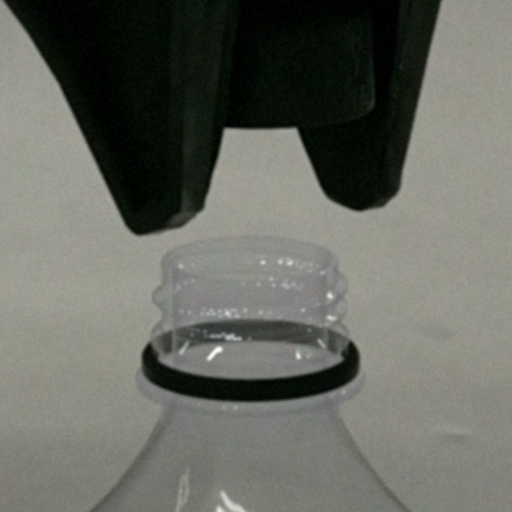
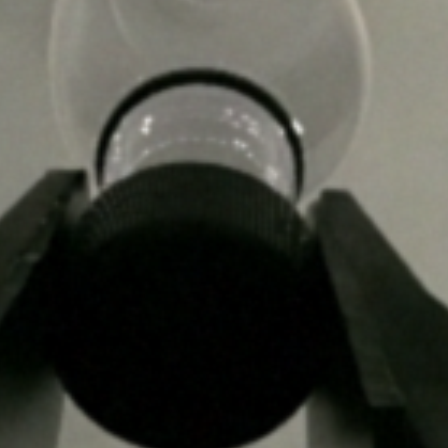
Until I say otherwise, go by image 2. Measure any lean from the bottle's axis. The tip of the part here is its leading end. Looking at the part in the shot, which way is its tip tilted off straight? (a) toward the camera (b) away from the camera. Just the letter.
a
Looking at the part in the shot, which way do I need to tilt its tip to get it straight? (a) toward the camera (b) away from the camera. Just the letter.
b
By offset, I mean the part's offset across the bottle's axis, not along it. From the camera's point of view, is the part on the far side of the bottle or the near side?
The near side
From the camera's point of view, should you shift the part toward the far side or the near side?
The far side
